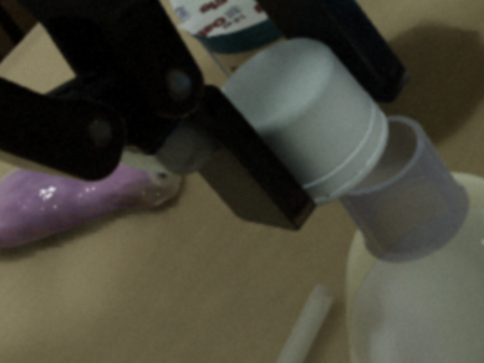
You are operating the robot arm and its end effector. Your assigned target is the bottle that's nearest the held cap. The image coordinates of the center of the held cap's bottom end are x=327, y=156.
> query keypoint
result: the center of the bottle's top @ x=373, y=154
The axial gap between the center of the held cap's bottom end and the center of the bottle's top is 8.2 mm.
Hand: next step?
Swing the held cap's tail end 4° right, pivoting on its bottom. Move the held cap 9 mm right and 3 mm away from the camera. Then slide it straight on.
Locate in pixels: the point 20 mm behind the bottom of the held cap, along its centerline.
x=281, y=94
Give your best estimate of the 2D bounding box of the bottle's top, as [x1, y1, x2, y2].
[324, 115, 424, 194]
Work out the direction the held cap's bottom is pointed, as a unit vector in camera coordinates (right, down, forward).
[0.52, 0.66, 0.54]
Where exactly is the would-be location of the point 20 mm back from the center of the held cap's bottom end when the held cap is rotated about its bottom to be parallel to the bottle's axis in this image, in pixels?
x=286, y=91
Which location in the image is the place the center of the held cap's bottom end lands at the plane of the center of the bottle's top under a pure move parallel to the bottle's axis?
x=343, y=181
